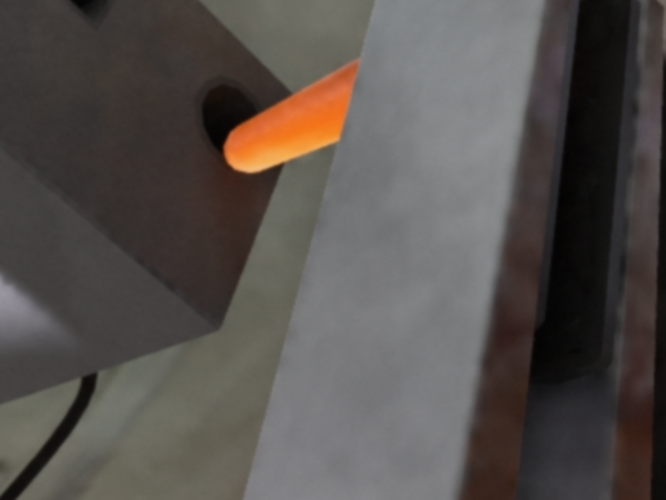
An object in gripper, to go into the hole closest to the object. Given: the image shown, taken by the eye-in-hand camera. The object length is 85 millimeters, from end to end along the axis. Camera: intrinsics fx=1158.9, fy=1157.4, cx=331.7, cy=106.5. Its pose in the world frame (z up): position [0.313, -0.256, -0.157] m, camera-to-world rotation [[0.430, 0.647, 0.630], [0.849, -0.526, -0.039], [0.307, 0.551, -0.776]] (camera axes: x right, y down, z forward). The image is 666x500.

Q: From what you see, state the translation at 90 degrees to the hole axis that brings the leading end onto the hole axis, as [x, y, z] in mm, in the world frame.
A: [-0.8, 2.8, -5.0]

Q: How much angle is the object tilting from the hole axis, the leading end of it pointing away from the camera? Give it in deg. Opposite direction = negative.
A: -0.5

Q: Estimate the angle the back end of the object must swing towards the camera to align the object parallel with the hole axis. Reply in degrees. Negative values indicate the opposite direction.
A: +0.5

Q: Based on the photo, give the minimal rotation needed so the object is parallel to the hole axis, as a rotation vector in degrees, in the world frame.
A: [0, 0, 0]

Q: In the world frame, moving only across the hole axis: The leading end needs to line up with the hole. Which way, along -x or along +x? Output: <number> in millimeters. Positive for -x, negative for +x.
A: +0.8

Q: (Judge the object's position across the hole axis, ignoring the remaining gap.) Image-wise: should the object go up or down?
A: Up

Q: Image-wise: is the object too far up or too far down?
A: Too far down

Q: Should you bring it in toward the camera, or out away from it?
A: Out away from it

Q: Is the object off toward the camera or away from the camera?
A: toward the camera
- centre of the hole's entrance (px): (233, 123)
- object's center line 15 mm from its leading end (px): (314, 117)
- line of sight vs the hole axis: 48.7 deg
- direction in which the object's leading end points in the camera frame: [-0.73, 0.35, 0.59]
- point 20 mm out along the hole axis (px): (335, 73)
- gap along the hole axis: 1.8 mm
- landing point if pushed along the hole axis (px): (228, 158)
